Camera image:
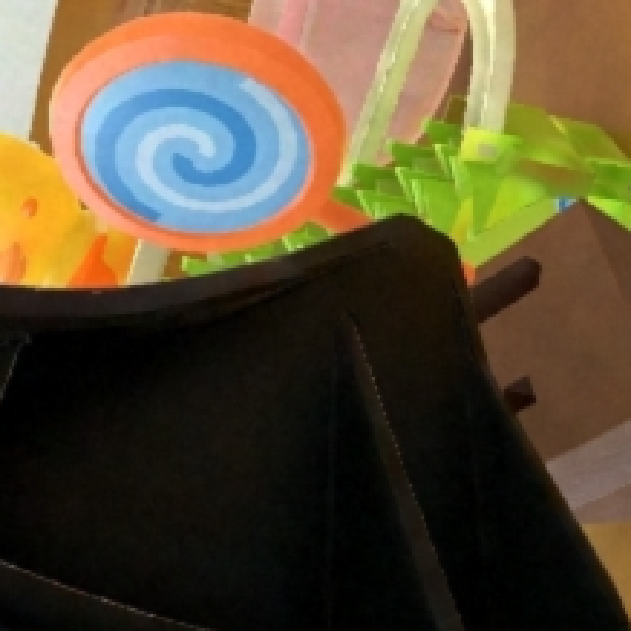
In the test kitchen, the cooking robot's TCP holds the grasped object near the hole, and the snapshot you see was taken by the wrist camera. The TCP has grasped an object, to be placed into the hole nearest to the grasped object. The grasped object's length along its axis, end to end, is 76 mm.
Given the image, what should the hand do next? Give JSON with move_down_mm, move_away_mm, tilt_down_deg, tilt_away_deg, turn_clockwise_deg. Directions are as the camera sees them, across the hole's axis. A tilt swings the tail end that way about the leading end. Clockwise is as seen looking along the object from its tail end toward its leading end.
{"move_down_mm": 1.9, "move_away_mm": 3.7, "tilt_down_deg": 0, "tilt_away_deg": -10, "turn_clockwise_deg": 0}
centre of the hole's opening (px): [488, 298]
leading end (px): [470, 278]
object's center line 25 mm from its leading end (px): [357, 226]
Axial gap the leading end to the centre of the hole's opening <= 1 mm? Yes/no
no
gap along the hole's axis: 11.6 mm
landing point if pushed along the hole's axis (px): [507, 294]
